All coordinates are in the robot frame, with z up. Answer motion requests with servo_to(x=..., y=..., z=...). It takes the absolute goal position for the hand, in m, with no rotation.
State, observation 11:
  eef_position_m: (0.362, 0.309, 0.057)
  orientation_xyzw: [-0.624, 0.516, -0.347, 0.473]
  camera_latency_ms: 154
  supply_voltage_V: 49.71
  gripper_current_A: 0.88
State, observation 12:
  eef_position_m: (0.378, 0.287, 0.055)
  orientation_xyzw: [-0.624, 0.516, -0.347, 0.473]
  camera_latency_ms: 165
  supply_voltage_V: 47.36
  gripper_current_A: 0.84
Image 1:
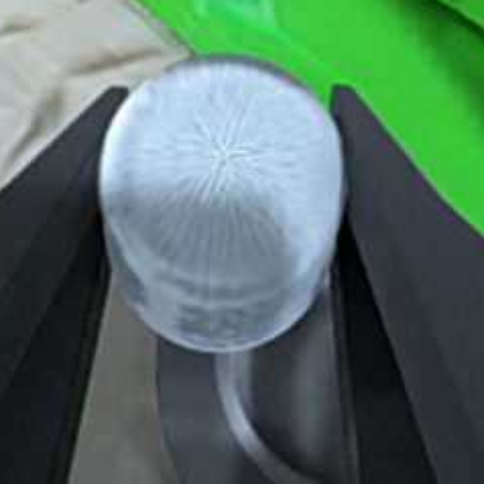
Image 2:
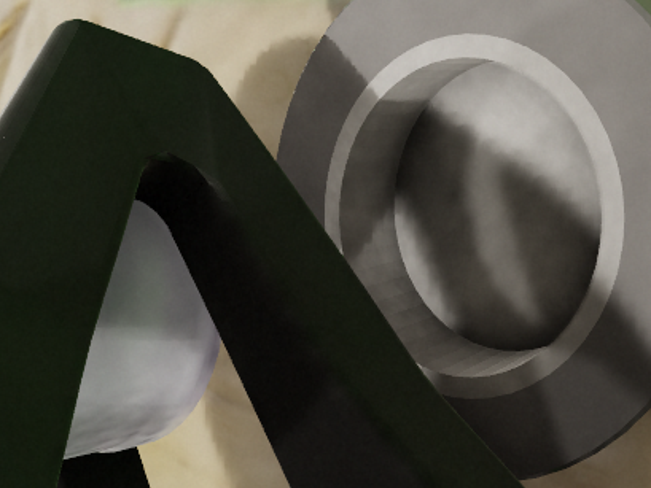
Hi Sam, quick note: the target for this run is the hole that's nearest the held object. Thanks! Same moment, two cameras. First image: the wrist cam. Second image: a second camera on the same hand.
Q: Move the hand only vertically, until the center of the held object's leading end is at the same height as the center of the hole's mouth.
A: servo_to(x=0.378, y=0.287, z=0.024)
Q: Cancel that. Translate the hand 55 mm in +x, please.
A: servo_to(x=0.433, y=0.287, z=0.055)
